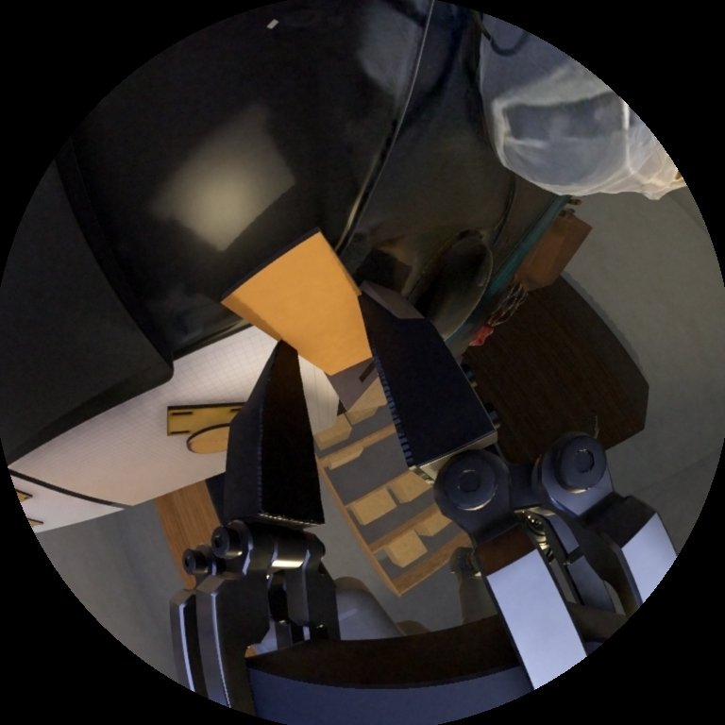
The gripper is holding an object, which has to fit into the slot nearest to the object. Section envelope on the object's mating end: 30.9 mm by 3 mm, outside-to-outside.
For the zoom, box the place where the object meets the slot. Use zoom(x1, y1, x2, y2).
zoom(150, 200, 480, 530)
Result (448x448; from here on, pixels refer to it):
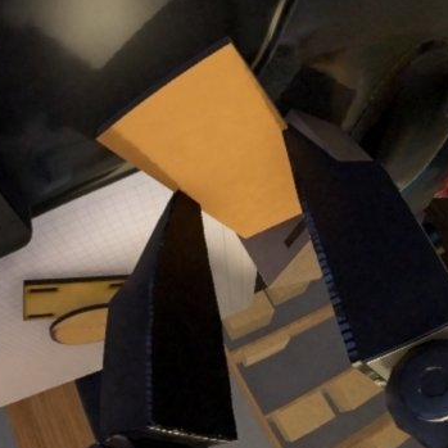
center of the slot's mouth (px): (309, 217)
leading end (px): (287, 216)
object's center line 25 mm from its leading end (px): (249, 178)
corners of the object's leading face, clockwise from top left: (245, 232), (329, 191), (332, 199), (247, 240)
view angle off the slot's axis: 38°
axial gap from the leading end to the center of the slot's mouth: 18.5 mm
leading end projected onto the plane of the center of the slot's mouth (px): (322, 216)
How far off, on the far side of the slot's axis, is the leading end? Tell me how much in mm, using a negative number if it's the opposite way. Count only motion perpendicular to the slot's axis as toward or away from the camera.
-5.9
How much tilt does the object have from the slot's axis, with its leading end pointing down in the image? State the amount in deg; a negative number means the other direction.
22
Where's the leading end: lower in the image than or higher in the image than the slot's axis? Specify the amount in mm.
0.2 mm higher
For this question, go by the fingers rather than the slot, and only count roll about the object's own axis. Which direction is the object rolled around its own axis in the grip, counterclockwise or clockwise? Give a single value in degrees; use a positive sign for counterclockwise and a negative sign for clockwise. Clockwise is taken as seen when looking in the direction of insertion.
-1
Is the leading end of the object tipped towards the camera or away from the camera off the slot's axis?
away
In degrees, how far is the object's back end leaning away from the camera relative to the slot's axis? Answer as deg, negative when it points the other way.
-17
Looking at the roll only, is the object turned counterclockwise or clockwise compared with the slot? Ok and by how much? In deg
13° clockwise
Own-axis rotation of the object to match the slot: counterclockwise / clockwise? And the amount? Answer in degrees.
13° counterclockwise
